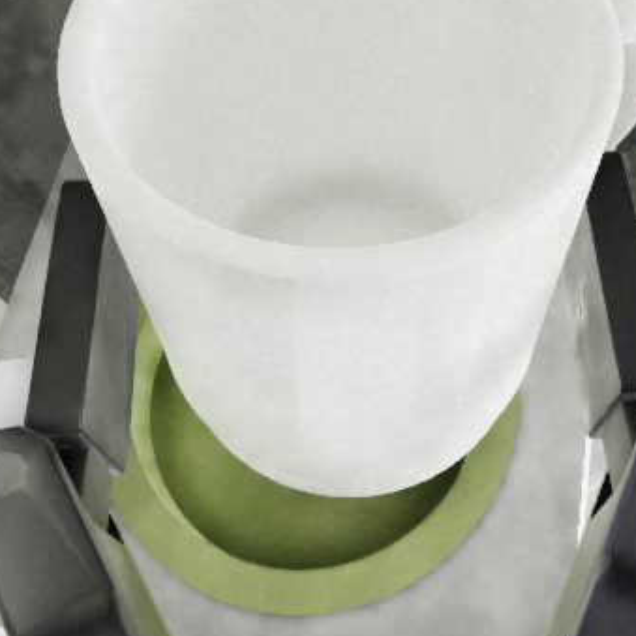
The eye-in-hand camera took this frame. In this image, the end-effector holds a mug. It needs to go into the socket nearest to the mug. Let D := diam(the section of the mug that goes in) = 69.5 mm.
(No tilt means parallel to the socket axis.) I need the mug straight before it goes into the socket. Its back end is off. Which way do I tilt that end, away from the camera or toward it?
Toward the camera.

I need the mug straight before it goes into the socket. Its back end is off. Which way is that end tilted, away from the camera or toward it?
Away from the camera.

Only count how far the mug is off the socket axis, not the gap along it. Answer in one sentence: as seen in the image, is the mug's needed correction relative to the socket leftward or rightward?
Its needed correction is leftward.

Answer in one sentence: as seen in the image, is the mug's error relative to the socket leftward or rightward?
Its error is rightward.

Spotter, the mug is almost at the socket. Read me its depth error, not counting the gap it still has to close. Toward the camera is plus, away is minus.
-6 mm

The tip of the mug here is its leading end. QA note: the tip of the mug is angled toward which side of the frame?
Left

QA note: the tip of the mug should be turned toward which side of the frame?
Right

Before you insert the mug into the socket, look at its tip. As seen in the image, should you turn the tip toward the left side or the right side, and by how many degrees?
The right side, 3 degrees
